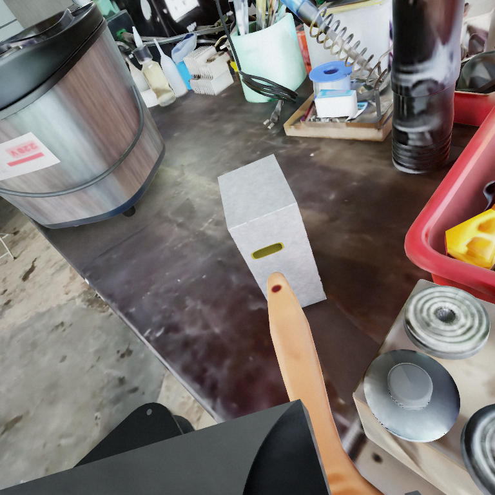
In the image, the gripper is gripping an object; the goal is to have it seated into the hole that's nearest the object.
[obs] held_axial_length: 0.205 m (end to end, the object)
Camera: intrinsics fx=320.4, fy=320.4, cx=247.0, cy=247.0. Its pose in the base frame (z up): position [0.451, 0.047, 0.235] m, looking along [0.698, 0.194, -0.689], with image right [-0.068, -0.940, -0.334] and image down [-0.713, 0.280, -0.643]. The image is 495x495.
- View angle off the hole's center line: 46 degrees
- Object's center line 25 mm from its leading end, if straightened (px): (284, 304)
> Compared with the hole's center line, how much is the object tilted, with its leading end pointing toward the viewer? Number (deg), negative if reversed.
-8
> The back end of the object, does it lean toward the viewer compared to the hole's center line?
Yes
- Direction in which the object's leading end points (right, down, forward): [-0.11, -0.58, 0.80]
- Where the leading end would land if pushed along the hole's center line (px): (268, 253)
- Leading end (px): (274, 273)
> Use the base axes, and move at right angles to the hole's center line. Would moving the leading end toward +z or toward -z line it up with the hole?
+z
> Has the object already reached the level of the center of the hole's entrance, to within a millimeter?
No
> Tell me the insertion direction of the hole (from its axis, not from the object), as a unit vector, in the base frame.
[0.99, 0.11, 0.00]
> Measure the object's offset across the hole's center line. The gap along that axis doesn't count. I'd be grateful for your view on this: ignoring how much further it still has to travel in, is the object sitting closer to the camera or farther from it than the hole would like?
farther
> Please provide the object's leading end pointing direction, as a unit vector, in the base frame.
[0.99, 0.10, -0.14]
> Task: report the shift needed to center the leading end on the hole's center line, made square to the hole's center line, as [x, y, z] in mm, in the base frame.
[0.0, -0.3, 2.9]
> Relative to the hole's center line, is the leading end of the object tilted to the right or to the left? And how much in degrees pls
1 degree right
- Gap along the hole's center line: 18.9 mm
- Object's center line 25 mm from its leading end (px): (282, 301)
